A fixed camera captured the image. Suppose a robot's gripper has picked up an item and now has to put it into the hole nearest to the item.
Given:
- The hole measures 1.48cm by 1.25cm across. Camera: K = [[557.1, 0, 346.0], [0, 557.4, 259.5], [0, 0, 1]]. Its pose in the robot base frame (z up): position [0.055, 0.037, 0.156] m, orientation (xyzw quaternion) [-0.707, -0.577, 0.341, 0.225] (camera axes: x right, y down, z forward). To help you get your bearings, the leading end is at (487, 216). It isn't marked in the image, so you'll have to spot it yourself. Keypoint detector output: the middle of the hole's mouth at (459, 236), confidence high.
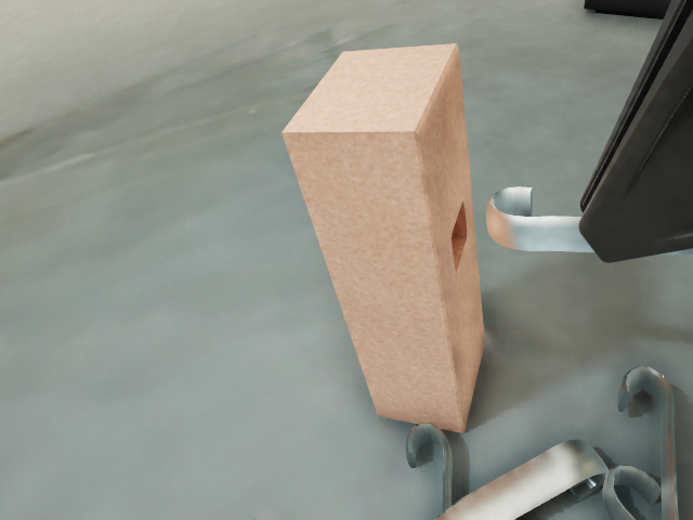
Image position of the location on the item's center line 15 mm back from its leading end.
(552, 218)

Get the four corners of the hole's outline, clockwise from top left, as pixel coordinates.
(463, 197), (467, 235), (455, 275), (450, 237)

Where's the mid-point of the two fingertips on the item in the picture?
(590, 233)

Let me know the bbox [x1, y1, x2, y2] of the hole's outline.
[450, 197, 467, 275]

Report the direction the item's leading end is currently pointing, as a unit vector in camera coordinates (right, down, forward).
[-0.92, -0.07, 0.39]

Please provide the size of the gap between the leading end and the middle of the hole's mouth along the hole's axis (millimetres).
6.2

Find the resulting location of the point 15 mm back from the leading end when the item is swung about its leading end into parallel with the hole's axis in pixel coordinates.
(552, 219)

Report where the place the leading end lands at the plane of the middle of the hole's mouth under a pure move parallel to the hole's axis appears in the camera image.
(461, 215)

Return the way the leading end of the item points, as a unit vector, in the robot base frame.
[-0.42, -0.91, -0.01]

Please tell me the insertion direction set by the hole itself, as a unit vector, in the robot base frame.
[-0.44, -0.90, 0.00]

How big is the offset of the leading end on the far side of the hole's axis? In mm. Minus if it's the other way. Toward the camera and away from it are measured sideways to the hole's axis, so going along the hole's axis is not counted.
0.7

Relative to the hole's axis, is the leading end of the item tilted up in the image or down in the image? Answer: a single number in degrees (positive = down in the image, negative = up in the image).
1

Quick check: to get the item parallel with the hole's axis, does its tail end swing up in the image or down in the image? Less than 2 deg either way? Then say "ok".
ok

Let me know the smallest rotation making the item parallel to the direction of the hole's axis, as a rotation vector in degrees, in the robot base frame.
[0, 0, -1]

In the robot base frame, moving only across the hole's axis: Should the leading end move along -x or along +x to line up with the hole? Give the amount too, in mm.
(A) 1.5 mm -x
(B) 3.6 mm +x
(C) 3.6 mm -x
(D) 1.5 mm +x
B

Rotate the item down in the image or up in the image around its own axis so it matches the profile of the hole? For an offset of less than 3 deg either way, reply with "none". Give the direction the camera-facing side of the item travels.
none

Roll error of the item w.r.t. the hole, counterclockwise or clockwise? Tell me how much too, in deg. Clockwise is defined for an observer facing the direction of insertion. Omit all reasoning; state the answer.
1 deg counterclockwise

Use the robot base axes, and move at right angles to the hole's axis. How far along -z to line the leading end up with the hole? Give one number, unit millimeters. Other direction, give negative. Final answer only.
3.4

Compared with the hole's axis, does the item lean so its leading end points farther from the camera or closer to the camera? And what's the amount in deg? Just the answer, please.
1 deg closer

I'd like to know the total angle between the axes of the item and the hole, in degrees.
1
